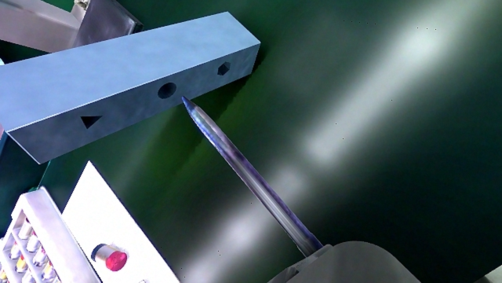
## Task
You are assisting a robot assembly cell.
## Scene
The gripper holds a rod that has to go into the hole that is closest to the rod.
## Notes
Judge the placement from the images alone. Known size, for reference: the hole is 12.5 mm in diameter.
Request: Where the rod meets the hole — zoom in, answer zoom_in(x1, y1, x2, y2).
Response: zoom_in(120, 40, 220, 140)
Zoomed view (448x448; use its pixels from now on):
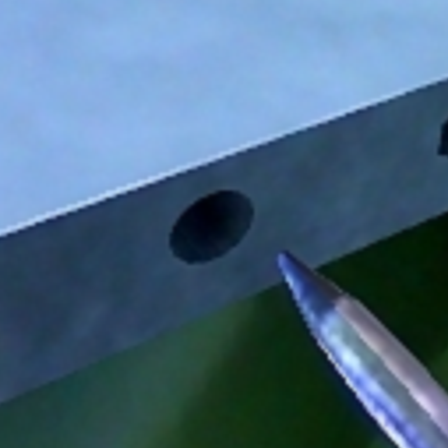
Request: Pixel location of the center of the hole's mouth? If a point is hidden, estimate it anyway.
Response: (212, 227)
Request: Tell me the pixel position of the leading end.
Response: (283, 257)
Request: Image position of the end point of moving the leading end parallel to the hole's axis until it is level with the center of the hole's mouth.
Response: (245, 211)
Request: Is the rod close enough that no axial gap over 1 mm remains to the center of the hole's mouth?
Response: No
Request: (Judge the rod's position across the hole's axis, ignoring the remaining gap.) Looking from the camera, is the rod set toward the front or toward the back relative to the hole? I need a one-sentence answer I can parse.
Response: It is set toward the back.
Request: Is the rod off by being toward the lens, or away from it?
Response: Away from the lens, 1.5 mm.
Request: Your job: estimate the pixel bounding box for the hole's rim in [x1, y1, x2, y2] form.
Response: [169, 190, 254, 263]
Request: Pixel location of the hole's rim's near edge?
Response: (191, 204)
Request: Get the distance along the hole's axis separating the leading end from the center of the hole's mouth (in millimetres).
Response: 9.1 mm
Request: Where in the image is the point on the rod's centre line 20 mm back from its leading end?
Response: (372, 360)
